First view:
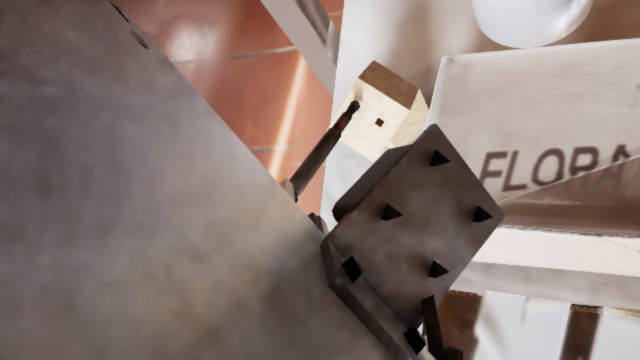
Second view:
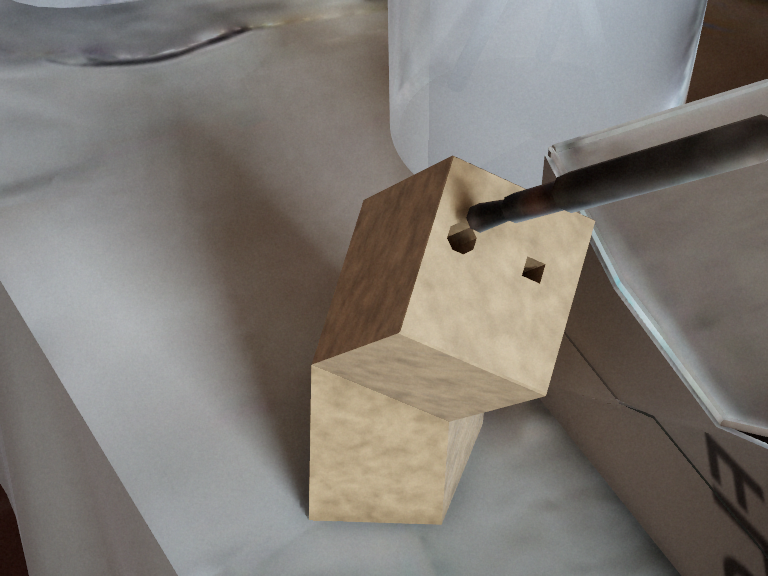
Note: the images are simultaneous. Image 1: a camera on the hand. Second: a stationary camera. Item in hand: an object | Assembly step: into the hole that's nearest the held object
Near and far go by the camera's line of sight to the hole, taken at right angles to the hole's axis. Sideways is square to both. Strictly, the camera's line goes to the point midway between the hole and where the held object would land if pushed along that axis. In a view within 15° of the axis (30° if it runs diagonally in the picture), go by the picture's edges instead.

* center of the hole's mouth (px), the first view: (354, 106)
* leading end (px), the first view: (355, 104)
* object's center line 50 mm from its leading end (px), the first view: (332, 136)
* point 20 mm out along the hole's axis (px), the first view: (347, 116)
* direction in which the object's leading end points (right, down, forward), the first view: [0.32, -0.49, 0.81]
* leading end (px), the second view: (477, 218)
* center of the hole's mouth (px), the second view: (461, 238)
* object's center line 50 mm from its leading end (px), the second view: (576, 190)
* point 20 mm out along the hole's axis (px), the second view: (500, 221)
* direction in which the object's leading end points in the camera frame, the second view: [-0.39, 0.09, 0.92]
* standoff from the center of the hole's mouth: 5.8 mm
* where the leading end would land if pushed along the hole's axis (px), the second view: (466, 223)
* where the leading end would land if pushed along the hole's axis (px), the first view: (357, 102)
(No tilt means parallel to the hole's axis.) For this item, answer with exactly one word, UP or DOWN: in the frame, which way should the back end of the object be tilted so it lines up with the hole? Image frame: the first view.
UP
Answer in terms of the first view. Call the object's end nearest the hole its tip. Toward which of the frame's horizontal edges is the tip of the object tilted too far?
Toward the top edge
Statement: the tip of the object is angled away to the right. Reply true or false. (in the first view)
true
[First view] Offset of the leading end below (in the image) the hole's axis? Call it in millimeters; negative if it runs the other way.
-3.4
